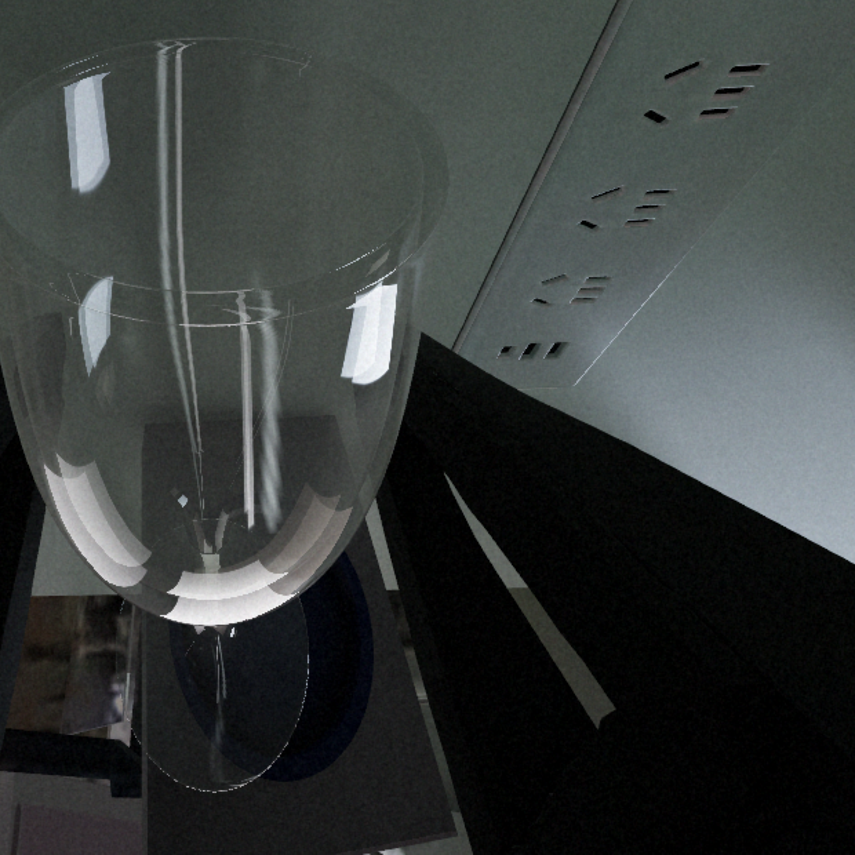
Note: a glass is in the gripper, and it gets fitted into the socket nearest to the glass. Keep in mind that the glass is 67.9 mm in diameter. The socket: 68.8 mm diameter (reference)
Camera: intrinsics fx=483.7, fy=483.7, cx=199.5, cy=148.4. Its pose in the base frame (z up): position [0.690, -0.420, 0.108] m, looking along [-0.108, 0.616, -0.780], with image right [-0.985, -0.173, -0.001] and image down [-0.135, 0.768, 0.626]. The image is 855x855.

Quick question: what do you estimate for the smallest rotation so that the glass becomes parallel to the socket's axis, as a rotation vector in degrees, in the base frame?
[-5, 0, -8]

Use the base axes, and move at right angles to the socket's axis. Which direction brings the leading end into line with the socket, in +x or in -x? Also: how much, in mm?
-x, 24 mm

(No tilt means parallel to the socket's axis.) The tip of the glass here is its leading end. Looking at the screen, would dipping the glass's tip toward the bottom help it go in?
No

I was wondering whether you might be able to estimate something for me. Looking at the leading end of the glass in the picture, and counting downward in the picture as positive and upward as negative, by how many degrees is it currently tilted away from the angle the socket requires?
+5°

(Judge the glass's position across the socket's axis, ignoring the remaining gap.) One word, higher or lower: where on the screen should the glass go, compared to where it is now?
higher

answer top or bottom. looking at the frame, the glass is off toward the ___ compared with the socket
bottom

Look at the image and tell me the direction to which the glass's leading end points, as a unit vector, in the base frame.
[-0.19, 0.98, 0.08]

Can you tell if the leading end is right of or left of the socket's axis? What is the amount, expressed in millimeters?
left, 24 mm

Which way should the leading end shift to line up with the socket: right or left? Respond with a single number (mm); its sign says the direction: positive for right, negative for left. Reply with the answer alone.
24

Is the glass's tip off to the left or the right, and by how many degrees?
The right, 8°

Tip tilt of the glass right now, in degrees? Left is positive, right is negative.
-8°

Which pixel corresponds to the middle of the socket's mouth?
[270, 613]

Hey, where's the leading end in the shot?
[212, 634]

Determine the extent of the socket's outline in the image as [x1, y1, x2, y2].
[181, 505, 360, 756]

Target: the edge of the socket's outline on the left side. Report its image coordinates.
[181, 610]

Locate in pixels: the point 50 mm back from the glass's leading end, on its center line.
[211, 590]

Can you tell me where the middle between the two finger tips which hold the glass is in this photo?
[204, 334]

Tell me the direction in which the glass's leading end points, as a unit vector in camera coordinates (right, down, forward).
[0.02, 0.83, 0.56]

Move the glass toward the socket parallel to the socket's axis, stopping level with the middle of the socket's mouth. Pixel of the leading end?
[209, 637]

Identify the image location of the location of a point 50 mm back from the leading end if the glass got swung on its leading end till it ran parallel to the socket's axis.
[236, 609]

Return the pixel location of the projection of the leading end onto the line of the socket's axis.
[275, 609]
